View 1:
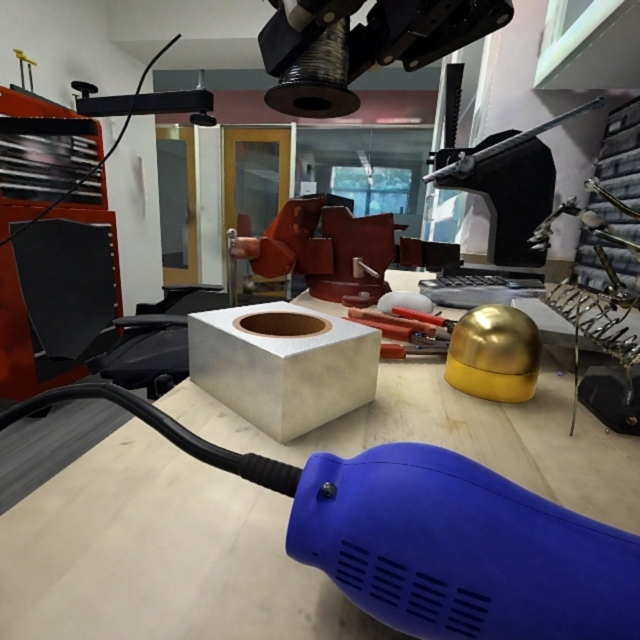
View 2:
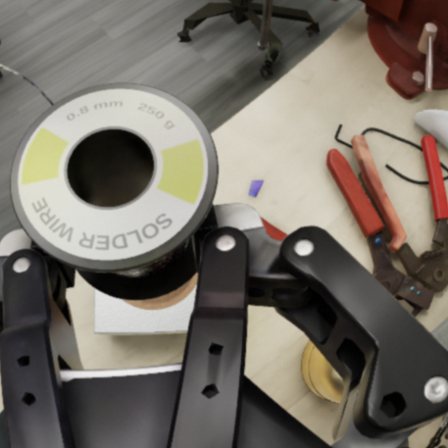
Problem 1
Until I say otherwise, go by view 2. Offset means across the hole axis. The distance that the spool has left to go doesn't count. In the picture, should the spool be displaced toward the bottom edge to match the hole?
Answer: No
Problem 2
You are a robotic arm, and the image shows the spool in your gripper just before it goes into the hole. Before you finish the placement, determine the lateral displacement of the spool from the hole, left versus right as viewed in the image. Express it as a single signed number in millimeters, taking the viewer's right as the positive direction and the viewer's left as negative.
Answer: +6.0 mm
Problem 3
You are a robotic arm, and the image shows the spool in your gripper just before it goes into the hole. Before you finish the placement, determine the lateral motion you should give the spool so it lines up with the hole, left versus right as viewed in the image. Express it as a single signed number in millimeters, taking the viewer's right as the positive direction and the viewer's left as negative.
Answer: -6.0 mm
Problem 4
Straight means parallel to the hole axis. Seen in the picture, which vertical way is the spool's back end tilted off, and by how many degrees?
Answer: Up, 2°
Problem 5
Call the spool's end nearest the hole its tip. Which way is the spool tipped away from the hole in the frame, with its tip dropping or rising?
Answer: dropping
